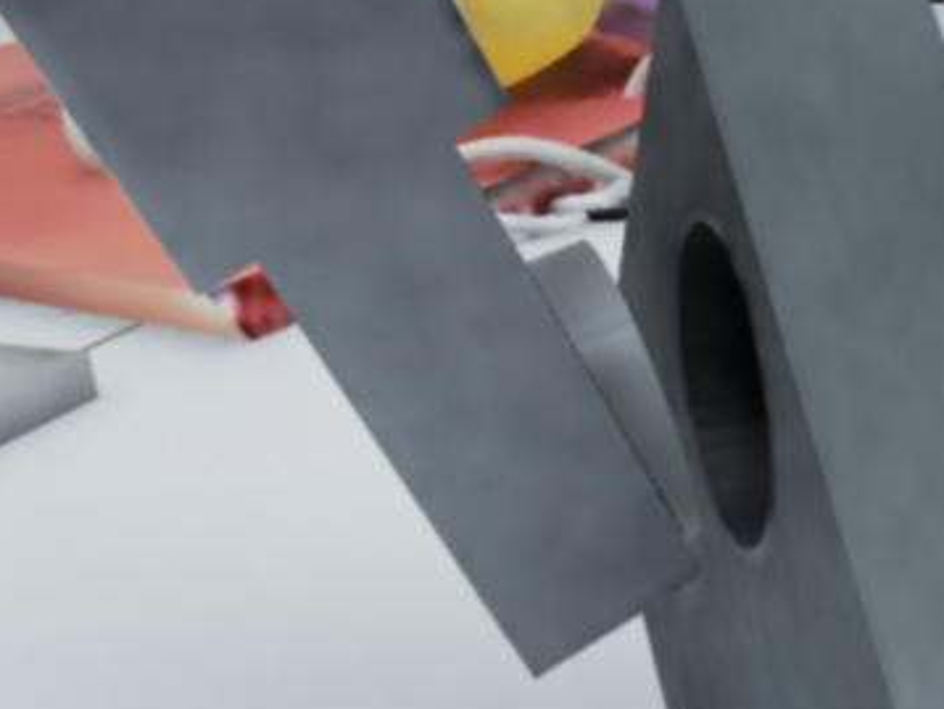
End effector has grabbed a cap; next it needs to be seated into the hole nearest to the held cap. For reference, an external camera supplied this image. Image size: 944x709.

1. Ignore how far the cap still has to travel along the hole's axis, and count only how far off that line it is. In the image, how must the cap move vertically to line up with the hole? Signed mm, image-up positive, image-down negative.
-1 mm

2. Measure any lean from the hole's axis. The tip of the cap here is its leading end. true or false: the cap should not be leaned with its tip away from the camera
false

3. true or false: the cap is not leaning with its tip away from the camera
true

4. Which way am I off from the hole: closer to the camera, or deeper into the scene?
Deeper into the scene.

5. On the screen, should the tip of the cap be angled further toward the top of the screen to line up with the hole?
No

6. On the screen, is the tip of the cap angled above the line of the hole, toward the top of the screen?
Yes
